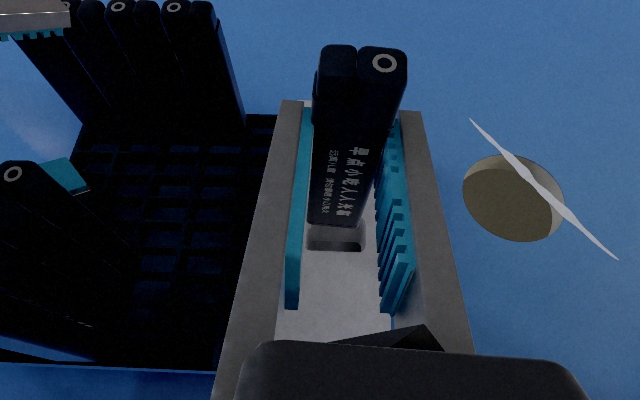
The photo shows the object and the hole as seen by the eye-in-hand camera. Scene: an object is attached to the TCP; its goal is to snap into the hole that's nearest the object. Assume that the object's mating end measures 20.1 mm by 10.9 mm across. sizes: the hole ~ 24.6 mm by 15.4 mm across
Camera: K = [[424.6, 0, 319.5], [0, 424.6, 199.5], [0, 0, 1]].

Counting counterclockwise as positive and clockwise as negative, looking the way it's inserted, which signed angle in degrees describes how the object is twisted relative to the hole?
-2°
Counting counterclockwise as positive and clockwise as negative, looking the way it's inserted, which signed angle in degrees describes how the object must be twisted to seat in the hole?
2°
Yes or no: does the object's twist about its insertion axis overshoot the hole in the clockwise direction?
Yes
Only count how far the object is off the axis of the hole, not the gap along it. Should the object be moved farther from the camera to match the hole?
No
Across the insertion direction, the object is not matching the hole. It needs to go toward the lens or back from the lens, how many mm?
Toward the lens, 2.7 mm.
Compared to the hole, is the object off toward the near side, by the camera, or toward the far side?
Toward the far side, 2.7 mm.
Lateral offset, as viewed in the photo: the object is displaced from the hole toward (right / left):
Left
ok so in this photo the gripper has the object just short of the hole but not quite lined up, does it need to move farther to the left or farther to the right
farther to the right
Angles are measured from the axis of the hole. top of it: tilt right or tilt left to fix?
left
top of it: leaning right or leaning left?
right
